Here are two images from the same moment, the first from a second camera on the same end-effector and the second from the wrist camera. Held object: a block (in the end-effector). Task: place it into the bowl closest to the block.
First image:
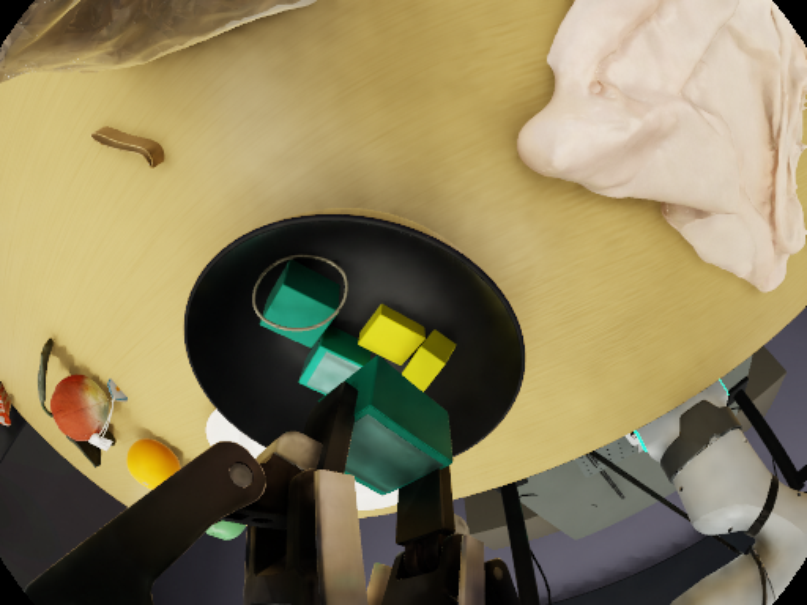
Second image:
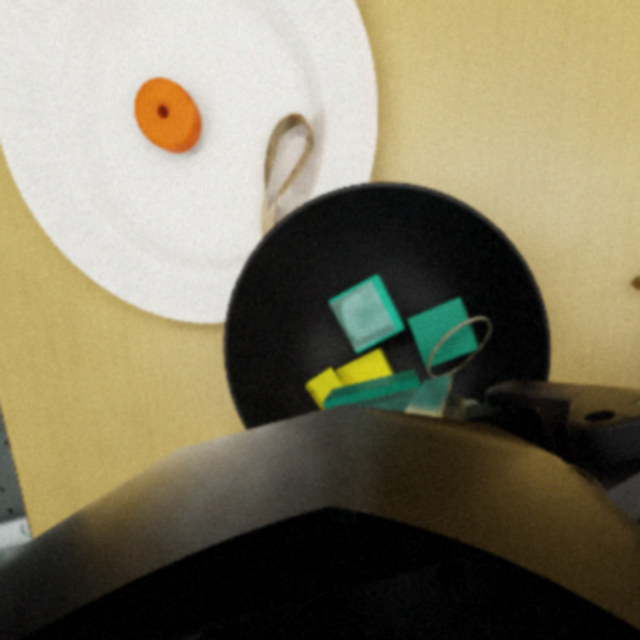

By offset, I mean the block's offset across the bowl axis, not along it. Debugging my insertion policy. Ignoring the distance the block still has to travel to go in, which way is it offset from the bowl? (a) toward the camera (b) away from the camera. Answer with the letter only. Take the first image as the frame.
a
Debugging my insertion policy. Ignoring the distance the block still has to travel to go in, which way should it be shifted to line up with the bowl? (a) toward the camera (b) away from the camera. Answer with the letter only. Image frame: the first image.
b
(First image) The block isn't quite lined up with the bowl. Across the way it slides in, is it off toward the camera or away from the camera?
toward
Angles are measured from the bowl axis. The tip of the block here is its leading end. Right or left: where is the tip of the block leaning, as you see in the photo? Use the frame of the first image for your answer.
right
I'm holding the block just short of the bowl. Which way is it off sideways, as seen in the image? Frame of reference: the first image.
Right.
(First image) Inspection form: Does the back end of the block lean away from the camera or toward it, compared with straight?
The back end leans 5° toward the camera.
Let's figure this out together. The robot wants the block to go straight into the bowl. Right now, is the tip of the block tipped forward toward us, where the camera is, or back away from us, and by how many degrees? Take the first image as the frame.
Back away from us, 5 degrees.
